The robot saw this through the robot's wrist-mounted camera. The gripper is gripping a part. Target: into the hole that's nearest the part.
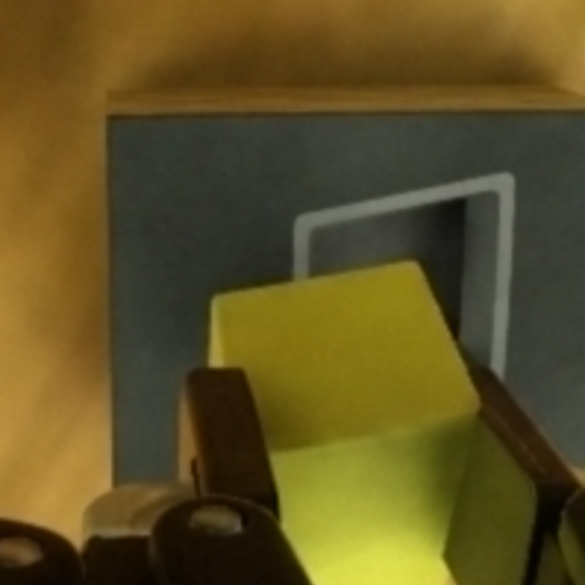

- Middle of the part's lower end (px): [308, 359]
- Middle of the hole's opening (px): [402, 304]
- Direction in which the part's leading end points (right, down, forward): [0.00, -0.51, 0.86]
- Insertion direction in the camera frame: [0.03, -0.19, 0.98]
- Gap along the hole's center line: 2.00 cm
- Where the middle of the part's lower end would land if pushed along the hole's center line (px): [290, 320]

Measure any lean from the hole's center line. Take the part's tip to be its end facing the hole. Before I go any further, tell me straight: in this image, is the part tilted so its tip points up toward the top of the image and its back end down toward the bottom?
Yes

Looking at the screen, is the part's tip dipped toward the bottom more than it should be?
No

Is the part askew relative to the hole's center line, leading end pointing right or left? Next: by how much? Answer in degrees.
2° left

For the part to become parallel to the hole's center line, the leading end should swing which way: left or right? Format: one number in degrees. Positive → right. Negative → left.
2

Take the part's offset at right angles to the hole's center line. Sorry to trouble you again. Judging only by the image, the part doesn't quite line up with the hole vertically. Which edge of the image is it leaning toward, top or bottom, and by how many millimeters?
Bottom, 2.5 mm

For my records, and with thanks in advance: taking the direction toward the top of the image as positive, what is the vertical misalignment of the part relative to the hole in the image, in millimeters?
-2.5 mm

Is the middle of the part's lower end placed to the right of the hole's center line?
No
